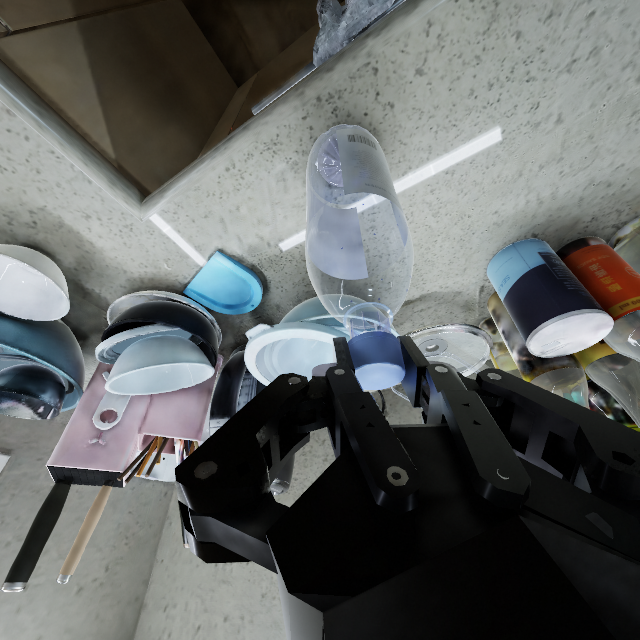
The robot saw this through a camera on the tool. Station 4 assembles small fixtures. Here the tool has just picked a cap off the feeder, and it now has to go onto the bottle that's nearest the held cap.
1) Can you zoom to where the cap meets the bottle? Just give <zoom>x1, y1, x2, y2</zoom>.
<zoom>310, 300, 420, 410</zoom>
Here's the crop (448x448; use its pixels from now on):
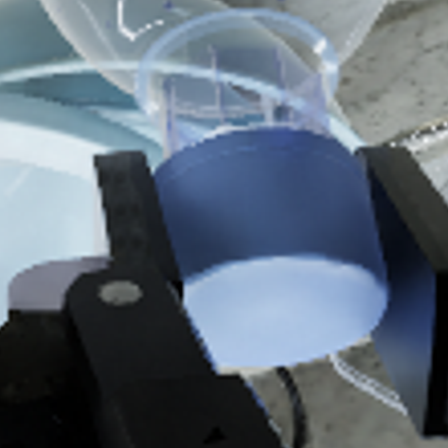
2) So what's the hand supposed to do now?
Shift the cap 5.6 mm to the far side. Then push it straight on.
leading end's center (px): [253, 194]
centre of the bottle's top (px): [250, 175]
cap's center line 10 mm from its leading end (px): [262, 257]
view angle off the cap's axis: 56.2°
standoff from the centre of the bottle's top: 7.2 mm
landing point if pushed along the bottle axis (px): [246, 151]
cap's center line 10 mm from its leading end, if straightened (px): [262, 257]
